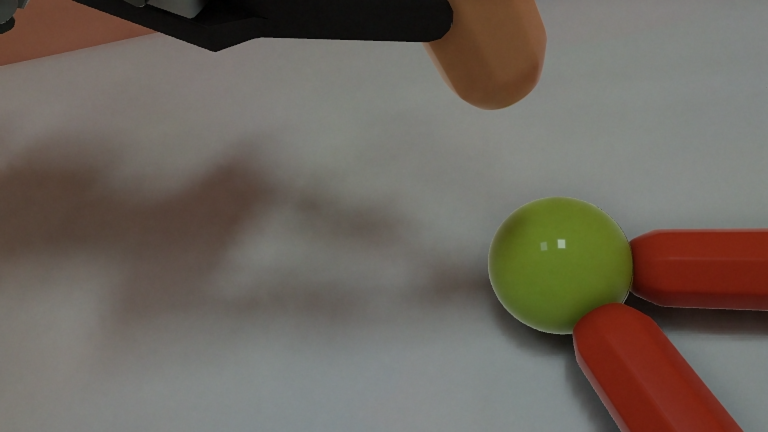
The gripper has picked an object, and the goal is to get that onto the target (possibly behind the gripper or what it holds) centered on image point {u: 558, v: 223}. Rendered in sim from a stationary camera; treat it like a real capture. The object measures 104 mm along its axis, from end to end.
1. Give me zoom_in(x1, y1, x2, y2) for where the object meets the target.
zoom_in(370, 30, 660, 320)
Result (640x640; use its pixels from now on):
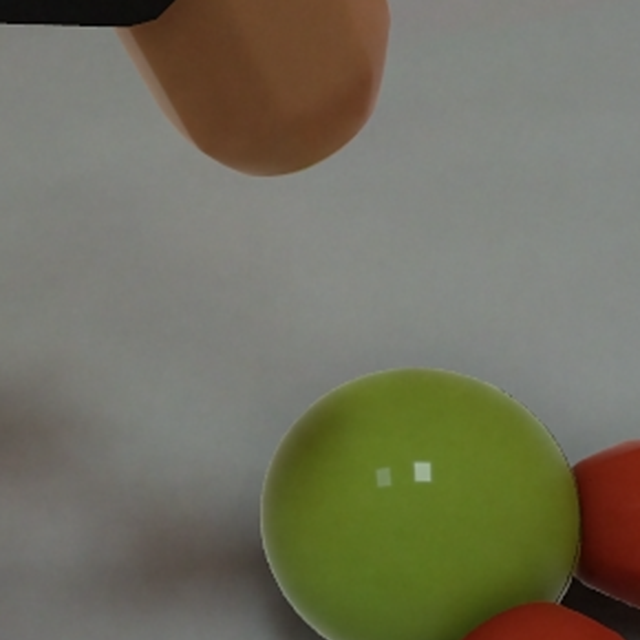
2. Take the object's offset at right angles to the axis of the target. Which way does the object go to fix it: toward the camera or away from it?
Toward the camera, 4.1 mm.
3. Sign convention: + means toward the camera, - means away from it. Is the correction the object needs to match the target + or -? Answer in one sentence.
The correction is +.
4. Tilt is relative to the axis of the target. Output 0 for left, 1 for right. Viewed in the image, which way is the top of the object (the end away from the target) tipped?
0
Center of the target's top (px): [415, 427]
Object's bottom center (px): [398, 328]
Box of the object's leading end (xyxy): [263, 219, 560, 450]
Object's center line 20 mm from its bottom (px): [328, 181]
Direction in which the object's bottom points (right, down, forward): [0.52, 0.59, 0.62]
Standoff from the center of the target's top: 10.7 mm
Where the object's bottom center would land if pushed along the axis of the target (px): [398, 396]
